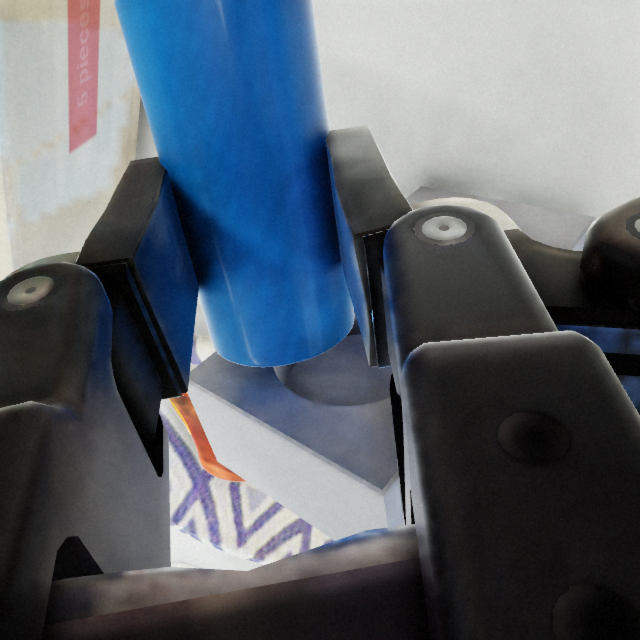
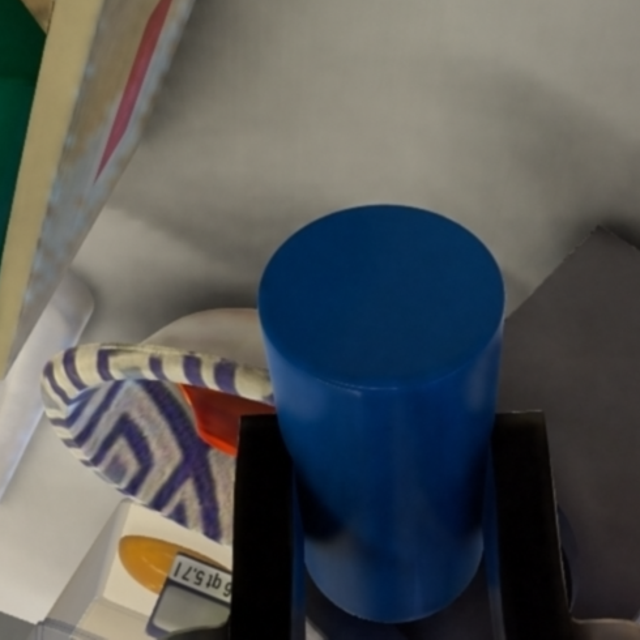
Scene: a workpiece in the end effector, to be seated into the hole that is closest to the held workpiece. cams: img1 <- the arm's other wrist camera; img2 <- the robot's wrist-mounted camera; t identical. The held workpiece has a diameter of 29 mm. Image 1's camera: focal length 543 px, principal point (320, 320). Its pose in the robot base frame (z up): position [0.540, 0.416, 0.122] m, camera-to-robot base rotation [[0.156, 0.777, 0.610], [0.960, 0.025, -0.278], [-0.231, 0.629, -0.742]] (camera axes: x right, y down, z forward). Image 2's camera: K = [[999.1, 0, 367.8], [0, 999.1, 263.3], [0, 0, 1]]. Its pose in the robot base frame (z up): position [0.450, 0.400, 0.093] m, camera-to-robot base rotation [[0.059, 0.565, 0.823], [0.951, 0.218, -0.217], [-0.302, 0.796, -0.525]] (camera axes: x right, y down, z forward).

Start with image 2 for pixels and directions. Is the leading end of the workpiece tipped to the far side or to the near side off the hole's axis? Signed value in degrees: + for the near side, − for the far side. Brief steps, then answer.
Leading end at (392, 536)
50 mm back along its center line: (383, 340)
If it were straight, that would be at (375, 393)
The difference has a component of 56.0 px to the far side
At about 7.26 px/mm, that's 56.0 / 7.26 = 7.7 mm
Its back end leans asin(7.7 / 50) = 9° that way, so its leading end points to the near side
Final answer: 9

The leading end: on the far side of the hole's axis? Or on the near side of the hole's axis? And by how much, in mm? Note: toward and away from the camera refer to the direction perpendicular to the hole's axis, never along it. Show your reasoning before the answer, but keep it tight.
Image 2: leading end at (392, 536), hole at (475, 558)
Image 1: leading end at (283, 327), hole at (353, 344)
Let g be the gap along the axis, d the offset away from image 2's camera, and s the offset to the right in image 2
s ≈ -13.3 mm
In image 2 it looks 1.8 mm out along the axis: 0.31 g + 0.94 d + 0.12 s = 1.8
In image 1 it looks 5.5 mm out along the axis: 0.76 g + 0.65 d = 5.5
Solving: g = 5.8 mm, d = 1.7 mm
Final answer: 1.7 mm to the far side
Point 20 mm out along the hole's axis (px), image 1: (340, 262)
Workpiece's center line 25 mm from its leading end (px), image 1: (258, 208)
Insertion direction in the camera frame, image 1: [0.16, 0.78, 0.61]
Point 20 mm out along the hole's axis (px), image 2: (479, 514)
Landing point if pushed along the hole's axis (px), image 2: (393, 548)
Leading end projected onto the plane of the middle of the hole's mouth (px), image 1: (289, 348)
